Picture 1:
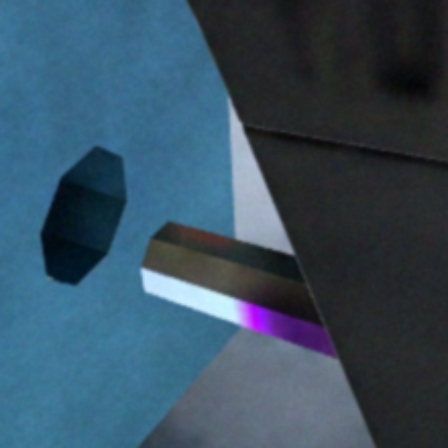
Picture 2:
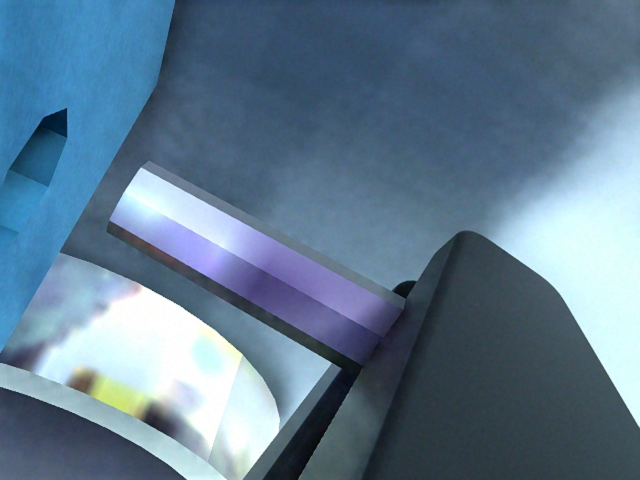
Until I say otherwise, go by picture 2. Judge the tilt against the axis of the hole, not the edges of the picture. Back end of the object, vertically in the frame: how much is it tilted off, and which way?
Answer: 5°, down

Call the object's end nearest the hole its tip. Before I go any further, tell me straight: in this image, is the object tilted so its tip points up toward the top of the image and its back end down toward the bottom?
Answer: Yes

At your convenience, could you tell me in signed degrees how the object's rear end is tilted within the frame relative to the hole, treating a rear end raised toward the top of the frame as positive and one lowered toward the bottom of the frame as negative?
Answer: -5°

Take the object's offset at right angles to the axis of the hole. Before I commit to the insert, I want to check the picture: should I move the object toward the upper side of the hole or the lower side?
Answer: Move it toward the lower side in the picture.

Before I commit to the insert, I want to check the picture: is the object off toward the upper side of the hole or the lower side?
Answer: It's off toward the upper side in the picture.

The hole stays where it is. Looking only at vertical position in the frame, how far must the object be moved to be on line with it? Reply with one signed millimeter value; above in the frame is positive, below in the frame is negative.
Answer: -2 mm
